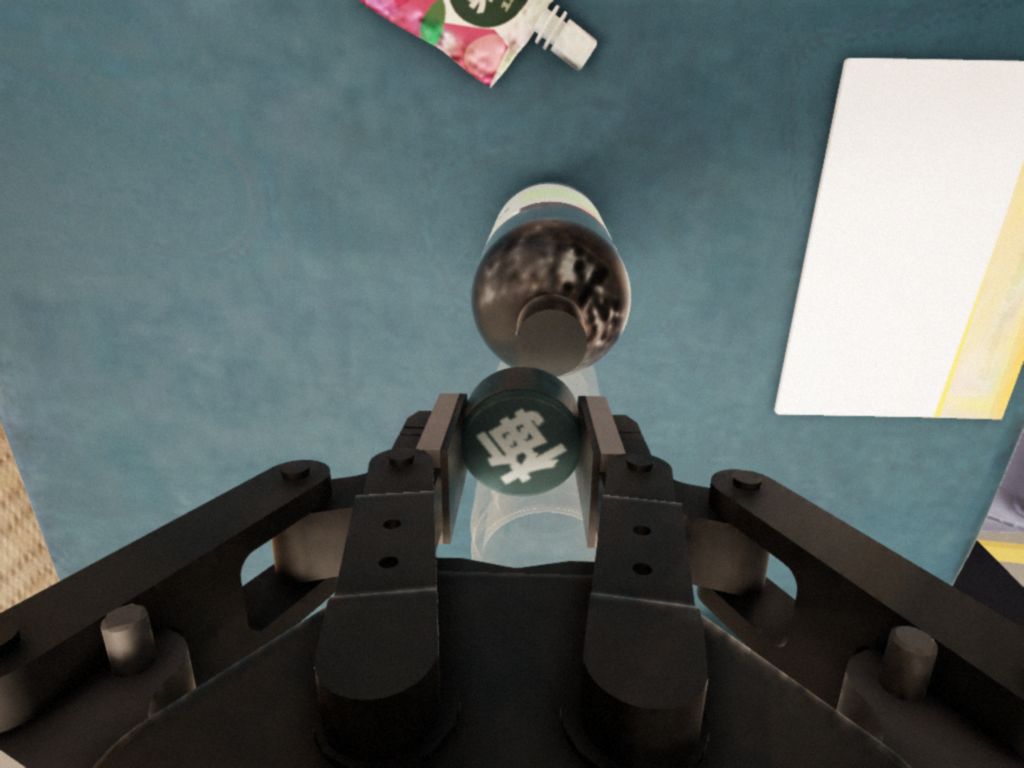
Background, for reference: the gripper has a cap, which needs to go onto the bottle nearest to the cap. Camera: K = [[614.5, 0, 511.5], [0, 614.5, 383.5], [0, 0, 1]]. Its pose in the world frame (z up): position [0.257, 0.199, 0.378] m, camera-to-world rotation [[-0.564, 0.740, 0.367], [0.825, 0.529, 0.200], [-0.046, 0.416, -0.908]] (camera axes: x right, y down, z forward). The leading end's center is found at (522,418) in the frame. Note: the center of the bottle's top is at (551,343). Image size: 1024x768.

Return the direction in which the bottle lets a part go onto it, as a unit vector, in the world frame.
[0.00, 0.00, -1.00]
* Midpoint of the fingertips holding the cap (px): (521,439)
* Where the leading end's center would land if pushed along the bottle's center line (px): (526,348)
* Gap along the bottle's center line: 50 mm
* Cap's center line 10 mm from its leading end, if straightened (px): (520,437)

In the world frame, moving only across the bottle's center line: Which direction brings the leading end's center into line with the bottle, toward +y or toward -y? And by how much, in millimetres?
6 mm +y

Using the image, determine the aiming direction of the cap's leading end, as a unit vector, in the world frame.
[0.00, -0.02, -1.00]

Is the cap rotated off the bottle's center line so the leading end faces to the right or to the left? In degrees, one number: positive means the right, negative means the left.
-1

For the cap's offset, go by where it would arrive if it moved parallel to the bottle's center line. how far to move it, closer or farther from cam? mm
closer, 2 mm

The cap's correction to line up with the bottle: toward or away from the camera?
Toward
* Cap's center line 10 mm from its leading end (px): (521,437)
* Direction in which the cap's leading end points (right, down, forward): [0.03, -0.42, 0.91]
